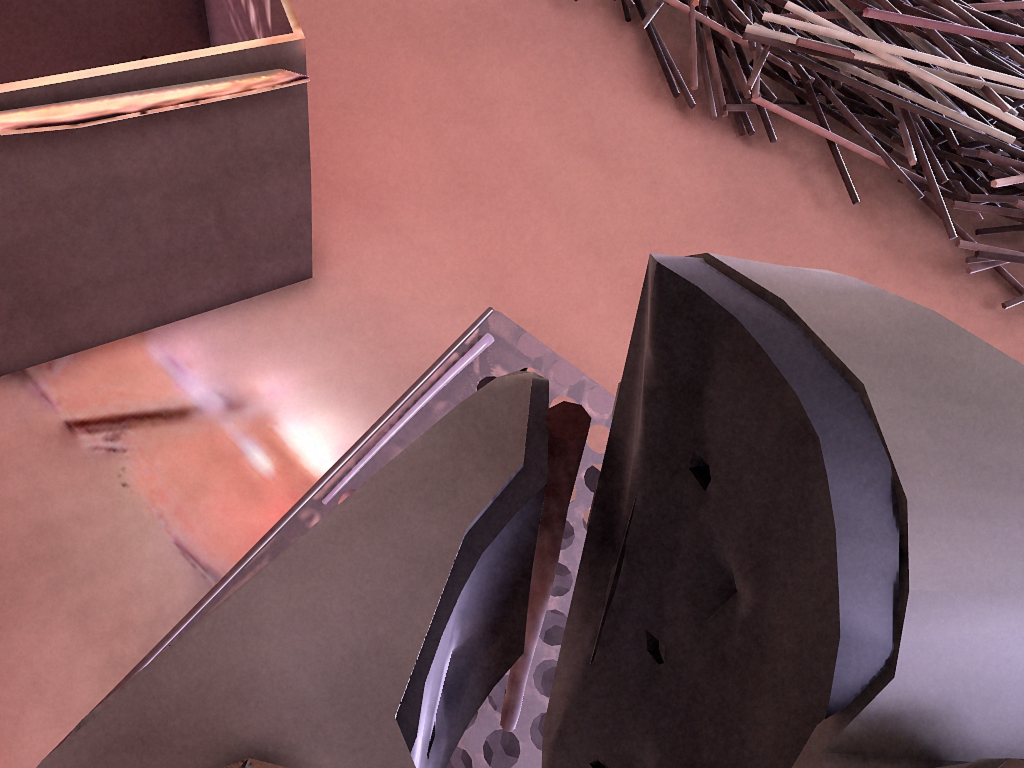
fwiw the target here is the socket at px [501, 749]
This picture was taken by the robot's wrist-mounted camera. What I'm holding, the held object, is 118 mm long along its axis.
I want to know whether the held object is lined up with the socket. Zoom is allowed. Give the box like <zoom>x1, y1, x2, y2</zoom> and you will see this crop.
<zoom>470, 638, 600, 768</zoom>
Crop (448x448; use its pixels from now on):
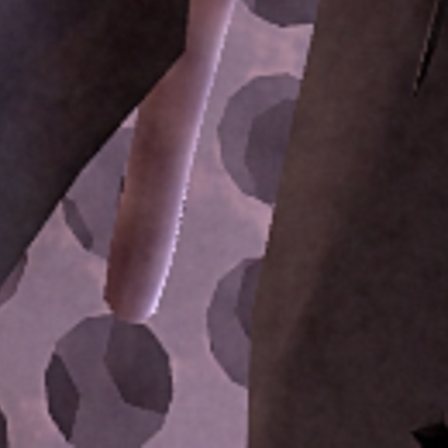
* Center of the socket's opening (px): (110, 385)
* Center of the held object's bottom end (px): (132, 293)
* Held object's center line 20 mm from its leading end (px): (147, 217)
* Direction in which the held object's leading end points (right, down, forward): [-0.04, 0.55, 0.83]
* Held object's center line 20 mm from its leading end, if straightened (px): (194, 268)
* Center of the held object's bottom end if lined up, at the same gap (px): (140, 378)
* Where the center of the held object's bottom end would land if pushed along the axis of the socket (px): (102, 305)
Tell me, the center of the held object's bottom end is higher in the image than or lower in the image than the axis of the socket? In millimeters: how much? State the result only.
4.5 mm higher
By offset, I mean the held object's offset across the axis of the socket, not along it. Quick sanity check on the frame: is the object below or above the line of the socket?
Above
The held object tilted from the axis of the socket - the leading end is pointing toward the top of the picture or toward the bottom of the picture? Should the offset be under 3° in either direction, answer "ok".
Down
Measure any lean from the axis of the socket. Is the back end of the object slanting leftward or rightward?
It slants leftward.
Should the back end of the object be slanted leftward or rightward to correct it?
It should be slanted rightward.
